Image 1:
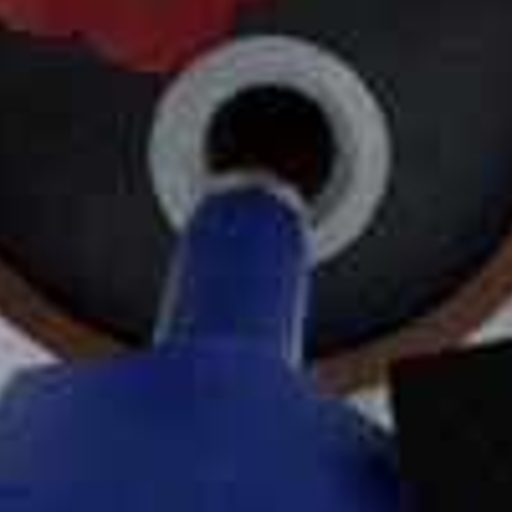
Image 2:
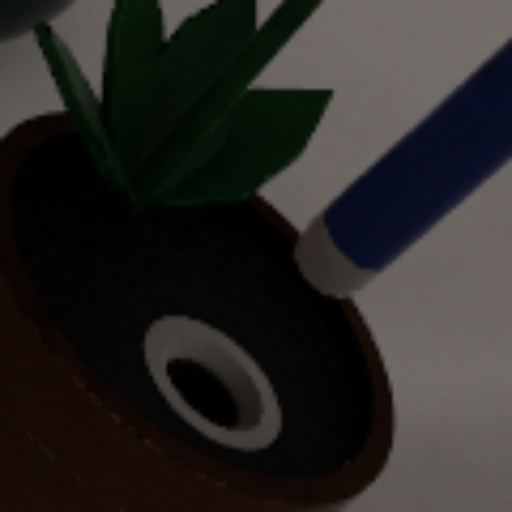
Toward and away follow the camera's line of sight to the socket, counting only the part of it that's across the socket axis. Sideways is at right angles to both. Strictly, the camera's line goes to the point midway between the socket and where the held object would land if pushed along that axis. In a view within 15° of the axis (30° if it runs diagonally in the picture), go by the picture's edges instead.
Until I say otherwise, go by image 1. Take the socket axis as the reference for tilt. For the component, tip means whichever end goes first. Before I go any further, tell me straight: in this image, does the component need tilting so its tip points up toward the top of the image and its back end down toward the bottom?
No
